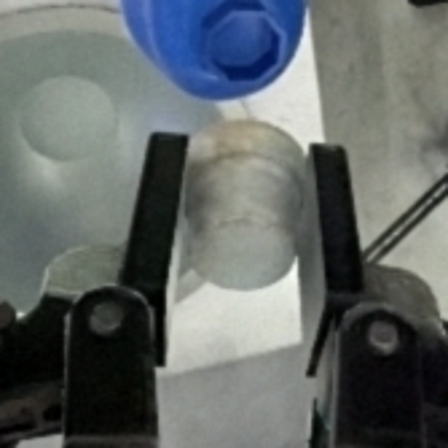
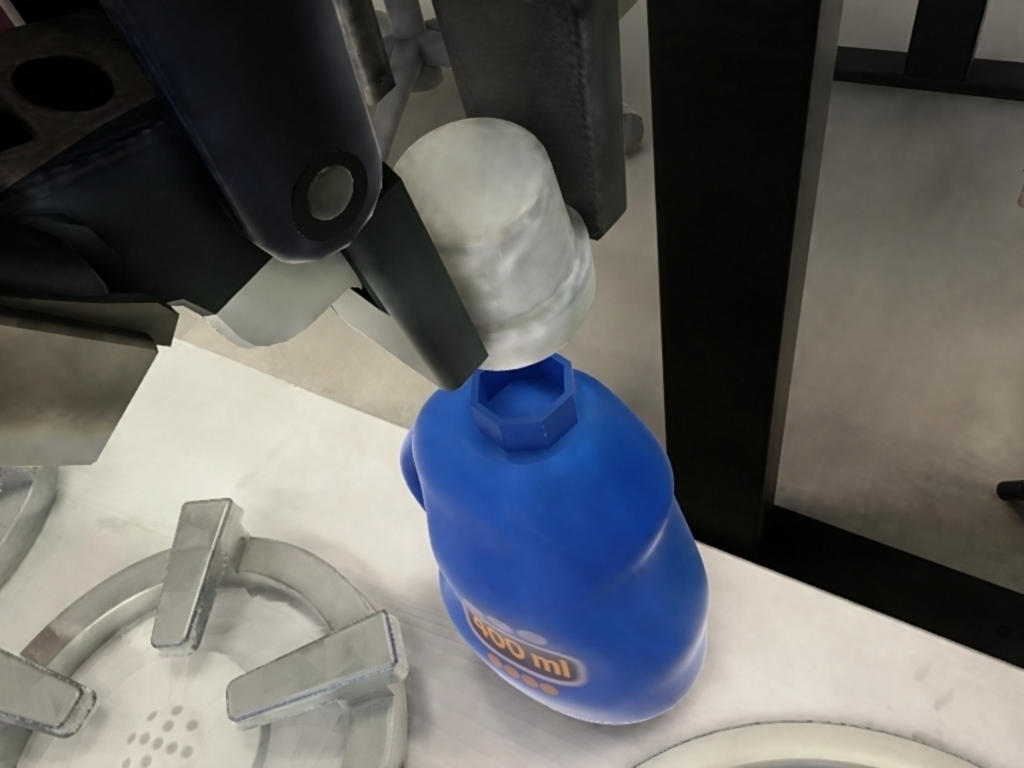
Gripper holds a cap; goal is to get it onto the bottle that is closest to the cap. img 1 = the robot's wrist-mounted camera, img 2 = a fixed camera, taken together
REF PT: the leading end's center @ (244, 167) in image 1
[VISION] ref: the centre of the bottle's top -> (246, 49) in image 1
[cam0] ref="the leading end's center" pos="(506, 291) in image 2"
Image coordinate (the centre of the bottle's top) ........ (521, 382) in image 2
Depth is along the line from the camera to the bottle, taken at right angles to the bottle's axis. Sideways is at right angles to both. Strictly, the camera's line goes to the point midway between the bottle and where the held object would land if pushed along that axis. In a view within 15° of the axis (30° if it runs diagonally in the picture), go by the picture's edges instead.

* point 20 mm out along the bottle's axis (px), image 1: (265, 88)
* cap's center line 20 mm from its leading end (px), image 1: (241, 242)
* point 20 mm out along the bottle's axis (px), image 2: (500, 302)
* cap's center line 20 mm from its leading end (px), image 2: (471, 199)
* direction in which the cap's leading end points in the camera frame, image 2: [0.19, 0.43, 0.88]
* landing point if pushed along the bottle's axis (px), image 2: (540, 433)
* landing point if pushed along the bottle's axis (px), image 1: (216, 92)
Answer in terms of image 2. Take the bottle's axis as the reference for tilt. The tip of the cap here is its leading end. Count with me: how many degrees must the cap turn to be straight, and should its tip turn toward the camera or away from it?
14 degrees, toward the camera.
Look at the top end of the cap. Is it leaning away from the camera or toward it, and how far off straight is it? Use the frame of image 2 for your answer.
Toward the camera, 14 degrees
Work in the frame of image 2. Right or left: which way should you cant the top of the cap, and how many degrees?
Right, 4 degrees
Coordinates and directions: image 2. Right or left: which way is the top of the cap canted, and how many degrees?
Left, 4 degrees
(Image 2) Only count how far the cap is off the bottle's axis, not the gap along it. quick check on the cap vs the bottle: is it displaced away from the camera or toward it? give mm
toward the camera, 12.3 mm
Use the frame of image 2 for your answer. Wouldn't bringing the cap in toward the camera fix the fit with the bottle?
No
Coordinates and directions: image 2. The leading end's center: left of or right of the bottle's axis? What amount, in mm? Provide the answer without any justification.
right, 1.2 mm
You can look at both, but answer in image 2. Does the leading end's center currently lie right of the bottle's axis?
yes
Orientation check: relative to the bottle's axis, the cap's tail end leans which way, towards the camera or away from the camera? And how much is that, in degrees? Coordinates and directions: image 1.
away, 3°
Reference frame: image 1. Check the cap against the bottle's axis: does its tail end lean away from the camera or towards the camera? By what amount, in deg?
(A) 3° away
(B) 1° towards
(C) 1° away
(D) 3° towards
A
